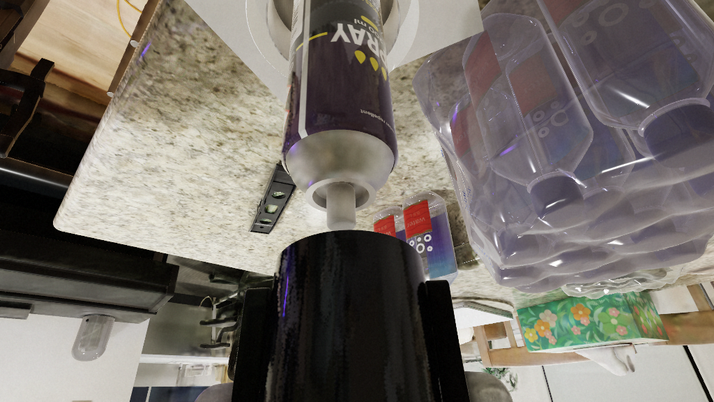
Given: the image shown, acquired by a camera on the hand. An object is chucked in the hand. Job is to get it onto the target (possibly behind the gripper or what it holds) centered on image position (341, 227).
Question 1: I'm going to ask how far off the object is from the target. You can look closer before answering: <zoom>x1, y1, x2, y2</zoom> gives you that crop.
<zoom>190, 122, 470, 402</zoom>
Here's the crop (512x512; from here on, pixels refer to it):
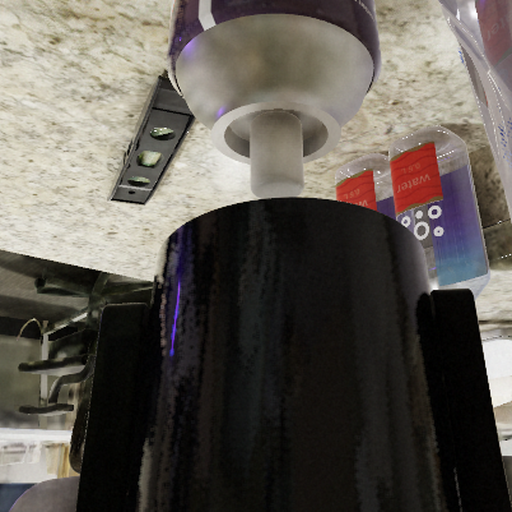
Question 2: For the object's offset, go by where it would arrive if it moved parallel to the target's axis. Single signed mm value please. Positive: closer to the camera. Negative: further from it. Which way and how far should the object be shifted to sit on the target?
-6.4
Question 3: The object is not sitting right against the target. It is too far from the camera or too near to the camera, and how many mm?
Too near to the camera, by 6.4 mm.
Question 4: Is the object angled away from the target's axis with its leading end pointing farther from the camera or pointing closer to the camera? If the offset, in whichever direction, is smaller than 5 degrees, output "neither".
Farther
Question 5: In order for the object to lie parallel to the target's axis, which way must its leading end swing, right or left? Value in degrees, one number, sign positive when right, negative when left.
-1
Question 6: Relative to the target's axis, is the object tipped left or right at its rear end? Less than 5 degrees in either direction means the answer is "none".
none
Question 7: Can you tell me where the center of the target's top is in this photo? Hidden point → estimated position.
(277, 192)
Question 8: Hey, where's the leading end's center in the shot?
(291, 271)
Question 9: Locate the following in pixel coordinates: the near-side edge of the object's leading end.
(291, 196)
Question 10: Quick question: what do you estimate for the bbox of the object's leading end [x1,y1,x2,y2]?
[156, 196, 425, 326]
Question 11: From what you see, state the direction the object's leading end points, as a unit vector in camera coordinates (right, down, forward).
[-0.02, -0.78, 0.63]
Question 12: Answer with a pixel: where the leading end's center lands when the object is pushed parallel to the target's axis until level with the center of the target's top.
(288, 179)
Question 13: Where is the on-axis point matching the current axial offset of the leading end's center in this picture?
(279, 282)
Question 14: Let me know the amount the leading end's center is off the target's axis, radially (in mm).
6.9 mm
